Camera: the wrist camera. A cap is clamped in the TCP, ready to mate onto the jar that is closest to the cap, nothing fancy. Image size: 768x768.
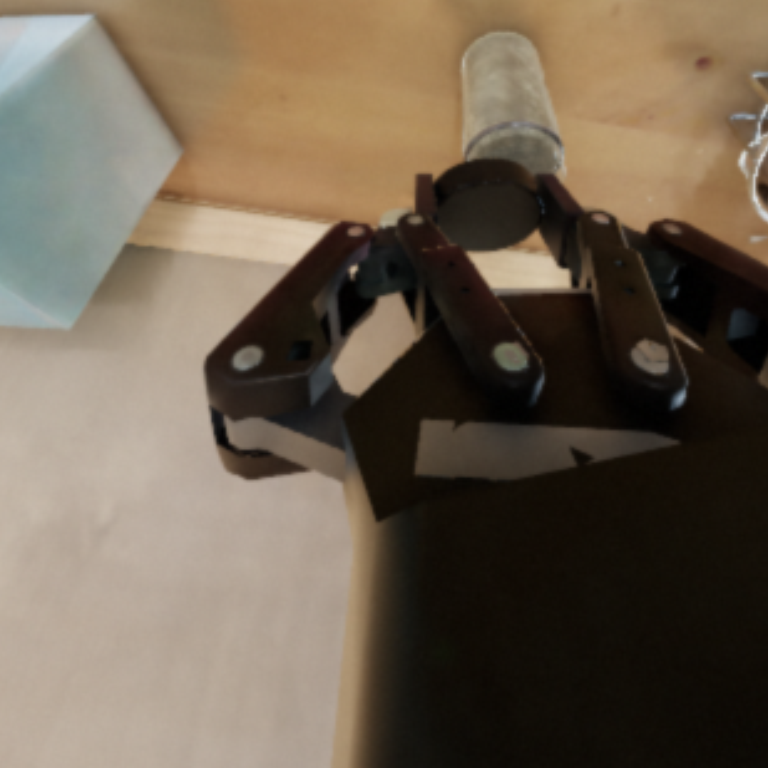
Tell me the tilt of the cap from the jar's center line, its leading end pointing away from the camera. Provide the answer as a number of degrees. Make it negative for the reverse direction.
1

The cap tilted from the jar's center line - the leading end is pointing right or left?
left

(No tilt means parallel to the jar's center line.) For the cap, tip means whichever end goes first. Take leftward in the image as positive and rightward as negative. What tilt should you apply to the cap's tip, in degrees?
-6°
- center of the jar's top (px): [515, 179]
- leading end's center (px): [482, 196]
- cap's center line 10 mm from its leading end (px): [485, 216]
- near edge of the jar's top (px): [513, 145]
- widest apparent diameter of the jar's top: 98 px
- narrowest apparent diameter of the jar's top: 62 px
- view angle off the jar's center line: 49 degrees
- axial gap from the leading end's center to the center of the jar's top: 8.8 mm
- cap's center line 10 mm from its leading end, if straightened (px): [483, 216]
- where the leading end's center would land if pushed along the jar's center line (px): [481, 180]
